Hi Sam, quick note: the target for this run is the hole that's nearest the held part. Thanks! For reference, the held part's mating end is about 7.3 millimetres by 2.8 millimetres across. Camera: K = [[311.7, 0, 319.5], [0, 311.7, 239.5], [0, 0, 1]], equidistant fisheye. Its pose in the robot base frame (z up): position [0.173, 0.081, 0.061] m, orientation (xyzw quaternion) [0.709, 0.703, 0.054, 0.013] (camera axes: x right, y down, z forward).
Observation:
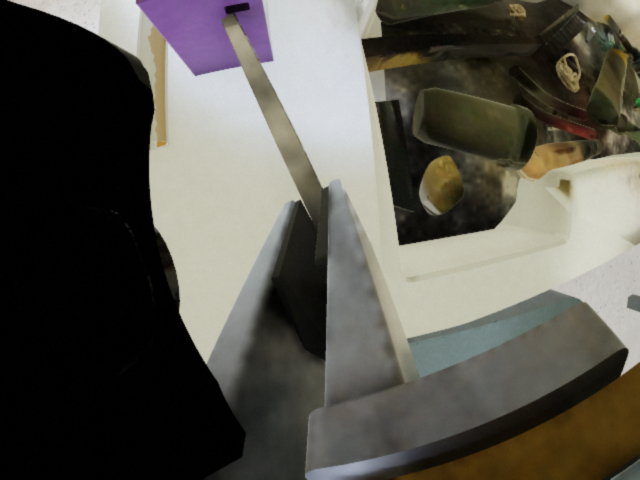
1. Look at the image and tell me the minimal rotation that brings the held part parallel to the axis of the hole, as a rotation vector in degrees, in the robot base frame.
[0, 0, -17]
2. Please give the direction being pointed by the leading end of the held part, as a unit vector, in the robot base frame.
[-0.91, -0.42, 0.00]
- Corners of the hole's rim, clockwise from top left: (223, 6), (248, 2), (250, 9), (226, 14)
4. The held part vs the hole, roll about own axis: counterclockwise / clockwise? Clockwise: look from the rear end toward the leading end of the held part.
Counterclockwise
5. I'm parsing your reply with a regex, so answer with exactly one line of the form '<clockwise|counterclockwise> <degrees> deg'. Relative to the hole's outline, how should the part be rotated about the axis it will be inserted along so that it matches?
clockwise 12 deg
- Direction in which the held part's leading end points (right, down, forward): [-0.42, -0.90, -0.11]
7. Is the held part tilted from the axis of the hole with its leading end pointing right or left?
Left
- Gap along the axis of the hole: 2.2 mm
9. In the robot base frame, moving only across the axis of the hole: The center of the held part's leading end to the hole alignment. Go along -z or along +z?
+z
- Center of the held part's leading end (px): (228, 17)
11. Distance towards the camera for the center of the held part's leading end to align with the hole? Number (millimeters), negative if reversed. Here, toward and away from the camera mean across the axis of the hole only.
3.1
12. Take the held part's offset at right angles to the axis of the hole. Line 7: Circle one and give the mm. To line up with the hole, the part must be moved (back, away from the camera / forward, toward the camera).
Forward, toward the camera, 3.1 mm
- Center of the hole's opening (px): (237, 8)
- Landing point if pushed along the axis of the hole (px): (227, 13)
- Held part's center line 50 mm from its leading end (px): (275, 115)
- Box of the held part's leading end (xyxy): [220, 12, 235, 22]
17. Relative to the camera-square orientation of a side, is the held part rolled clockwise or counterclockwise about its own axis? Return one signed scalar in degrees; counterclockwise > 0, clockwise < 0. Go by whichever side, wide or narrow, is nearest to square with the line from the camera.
9
